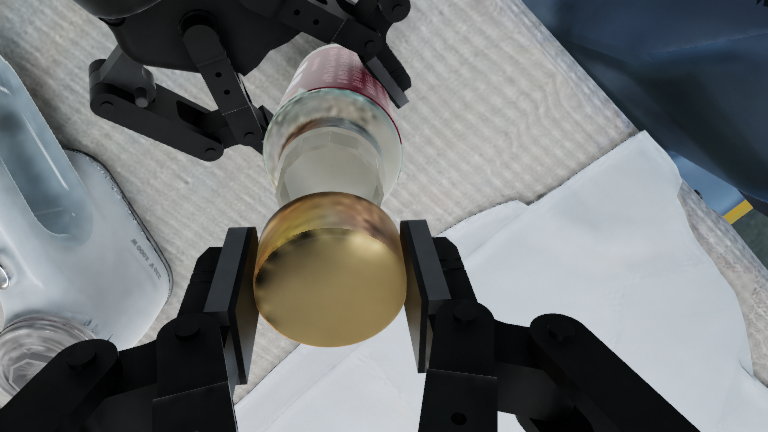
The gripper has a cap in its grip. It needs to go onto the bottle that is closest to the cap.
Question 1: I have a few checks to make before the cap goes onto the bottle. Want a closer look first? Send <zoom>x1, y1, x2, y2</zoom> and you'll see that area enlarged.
<zoom>180, 150, 430, 400</zoom>
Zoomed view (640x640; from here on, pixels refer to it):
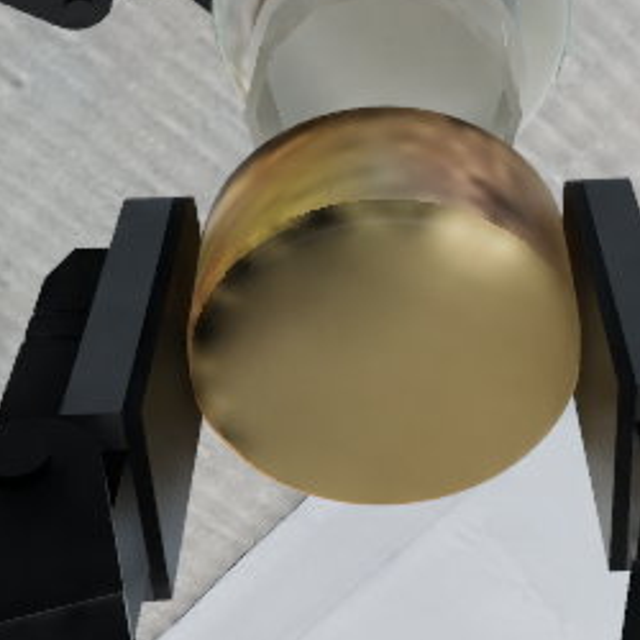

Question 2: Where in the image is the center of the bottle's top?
(383, 114)

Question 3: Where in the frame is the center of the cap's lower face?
(386, 261)

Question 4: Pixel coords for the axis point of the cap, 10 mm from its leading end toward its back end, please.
(386, 317)

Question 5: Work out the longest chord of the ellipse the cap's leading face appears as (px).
365

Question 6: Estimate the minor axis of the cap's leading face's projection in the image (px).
295

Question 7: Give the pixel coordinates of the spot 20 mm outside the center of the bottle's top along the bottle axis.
(378, 180)

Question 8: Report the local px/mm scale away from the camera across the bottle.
7.3

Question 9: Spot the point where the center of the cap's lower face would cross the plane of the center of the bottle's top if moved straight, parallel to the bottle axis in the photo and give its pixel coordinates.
(391, 166)

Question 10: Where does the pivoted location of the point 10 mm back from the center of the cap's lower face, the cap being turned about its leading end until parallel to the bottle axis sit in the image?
(383, 306)

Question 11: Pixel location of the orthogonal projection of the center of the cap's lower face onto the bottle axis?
(377, 203)

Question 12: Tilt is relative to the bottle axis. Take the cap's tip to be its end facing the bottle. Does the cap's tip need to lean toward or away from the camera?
It needs to lean away from the camera.

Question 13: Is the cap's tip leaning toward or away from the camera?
It's leaning toward the camera.

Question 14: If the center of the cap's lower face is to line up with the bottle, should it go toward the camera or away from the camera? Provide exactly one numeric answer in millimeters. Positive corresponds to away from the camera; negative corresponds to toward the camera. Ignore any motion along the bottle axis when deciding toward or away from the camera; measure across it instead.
-7.1

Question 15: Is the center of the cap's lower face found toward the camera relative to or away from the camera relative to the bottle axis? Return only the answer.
Away

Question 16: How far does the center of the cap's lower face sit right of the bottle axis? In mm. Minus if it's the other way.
+1.4

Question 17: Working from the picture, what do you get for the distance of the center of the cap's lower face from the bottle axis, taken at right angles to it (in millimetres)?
7.3
